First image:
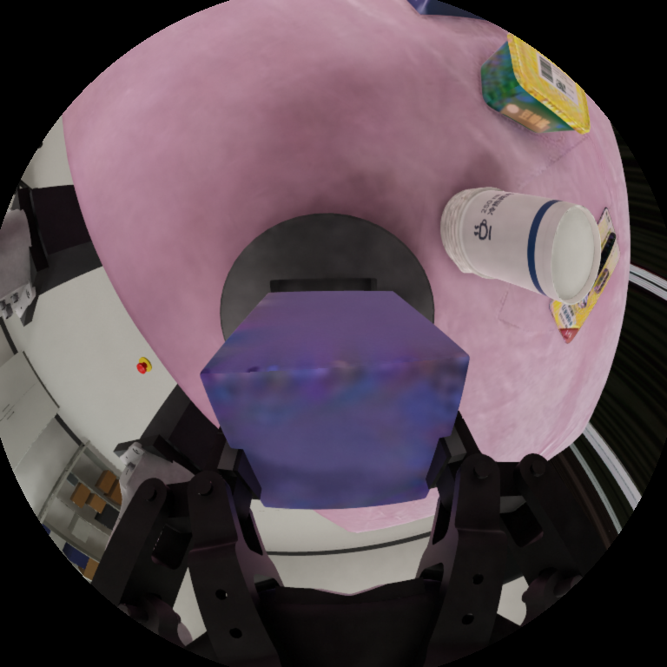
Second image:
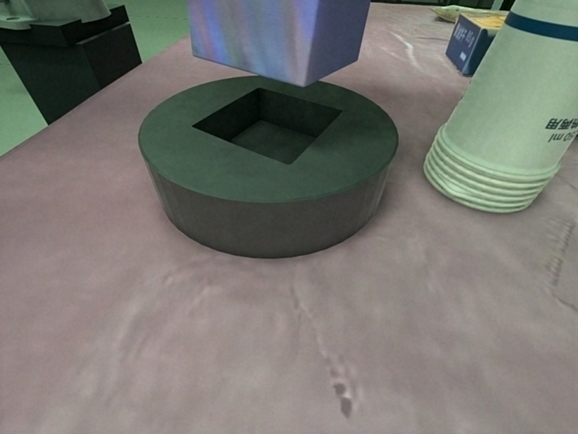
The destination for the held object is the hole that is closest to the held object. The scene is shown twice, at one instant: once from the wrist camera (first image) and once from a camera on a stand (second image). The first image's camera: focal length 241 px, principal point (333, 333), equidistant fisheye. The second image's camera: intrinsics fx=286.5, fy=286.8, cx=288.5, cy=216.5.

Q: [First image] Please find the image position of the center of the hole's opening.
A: (326, 330)

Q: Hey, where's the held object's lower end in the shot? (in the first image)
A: (333, 353)

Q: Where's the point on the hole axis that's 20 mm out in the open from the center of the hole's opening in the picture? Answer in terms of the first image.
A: (325, 345)

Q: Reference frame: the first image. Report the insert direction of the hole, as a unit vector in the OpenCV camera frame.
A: [-0.01, -0.46, 0.89]

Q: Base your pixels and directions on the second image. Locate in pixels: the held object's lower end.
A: (280, 59)

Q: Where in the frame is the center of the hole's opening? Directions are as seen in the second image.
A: (271, 118)

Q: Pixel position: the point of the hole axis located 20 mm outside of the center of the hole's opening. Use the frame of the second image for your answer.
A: (270, 86)

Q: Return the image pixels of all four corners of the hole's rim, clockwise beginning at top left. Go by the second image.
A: (186, 126), (258, 87), (346, 111), (289, 165)

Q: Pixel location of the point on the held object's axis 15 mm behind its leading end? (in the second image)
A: (282, 27)

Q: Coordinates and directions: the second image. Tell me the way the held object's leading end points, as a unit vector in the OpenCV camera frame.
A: [-0.09, 0.76, 0.65]

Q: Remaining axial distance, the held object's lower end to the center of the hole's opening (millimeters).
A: 34.5 mm

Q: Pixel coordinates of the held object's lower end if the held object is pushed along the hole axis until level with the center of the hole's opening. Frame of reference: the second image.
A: (280, 118)

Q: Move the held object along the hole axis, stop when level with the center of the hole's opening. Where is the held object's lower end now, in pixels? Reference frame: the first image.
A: (333, 326)

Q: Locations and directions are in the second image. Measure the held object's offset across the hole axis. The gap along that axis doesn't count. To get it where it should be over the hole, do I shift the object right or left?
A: left

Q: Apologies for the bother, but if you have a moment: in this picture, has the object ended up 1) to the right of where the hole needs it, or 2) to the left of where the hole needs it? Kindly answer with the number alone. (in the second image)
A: 1

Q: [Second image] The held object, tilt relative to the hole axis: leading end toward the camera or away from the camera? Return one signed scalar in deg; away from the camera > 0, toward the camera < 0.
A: -4

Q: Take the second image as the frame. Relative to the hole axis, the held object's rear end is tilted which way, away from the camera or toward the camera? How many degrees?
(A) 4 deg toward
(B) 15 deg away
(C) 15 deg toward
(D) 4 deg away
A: D

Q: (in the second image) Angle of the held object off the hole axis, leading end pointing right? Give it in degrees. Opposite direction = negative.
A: -3

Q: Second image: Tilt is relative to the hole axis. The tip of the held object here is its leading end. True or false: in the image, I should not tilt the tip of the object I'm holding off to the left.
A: True
